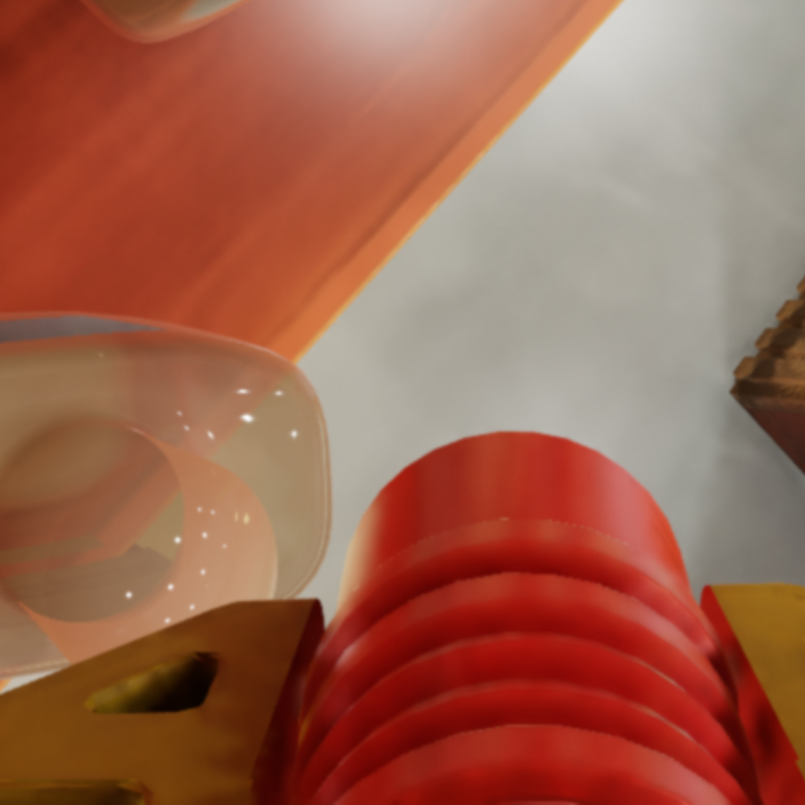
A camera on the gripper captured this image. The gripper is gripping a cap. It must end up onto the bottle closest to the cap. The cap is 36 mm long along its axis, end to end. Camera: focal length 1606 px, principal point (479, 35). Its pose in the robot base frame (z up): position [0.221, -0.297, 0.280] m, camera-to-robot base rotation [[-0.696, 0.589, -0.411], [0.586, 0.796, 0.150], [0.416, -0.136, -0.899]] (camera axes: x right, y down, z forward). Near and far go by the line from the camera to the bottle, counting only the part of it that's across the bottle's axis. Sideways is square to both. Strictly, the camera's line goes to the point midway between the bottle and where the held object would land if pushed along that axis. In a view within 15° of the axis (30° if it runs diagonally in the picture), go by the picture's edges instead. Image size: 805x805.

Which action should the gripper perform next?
Tilt the cap's rear end 26° up in the image and 14° farther from the camera, pivoting on its leading end. Shift the cap 10 mm down in the image and 9 mm closer to the camera. Then guide it straight on.
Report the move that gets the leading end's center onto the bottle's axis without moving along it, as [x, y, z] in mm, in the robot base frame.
[12.0, -4.6, 0.0]
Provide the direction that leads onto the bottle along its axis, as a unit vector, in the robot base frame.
[0.00, 0.00, -1.00]
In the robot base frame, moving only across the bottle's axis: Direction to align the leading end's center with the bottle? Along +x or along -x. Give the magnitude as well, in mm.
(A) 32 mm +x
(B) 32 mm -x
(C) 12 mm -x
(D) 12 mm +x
D
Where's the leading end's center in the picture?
(513, 590)
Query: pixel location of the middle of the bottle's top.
(164, 574)
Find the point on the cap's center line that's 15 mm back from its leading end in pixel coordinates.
(520, 730)
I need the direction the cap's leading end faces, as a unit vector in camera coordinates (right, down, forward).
[0.00, -0.14, 0.99]
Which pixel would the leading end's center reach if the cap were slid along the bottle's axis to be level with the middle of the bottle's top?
(312, 509)
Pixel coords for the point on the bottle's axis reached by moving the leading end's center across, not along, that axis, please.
(322, 684)
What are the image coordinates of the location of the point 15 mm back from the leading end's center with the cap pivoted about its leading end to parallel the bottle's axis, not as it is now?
(638, 641)
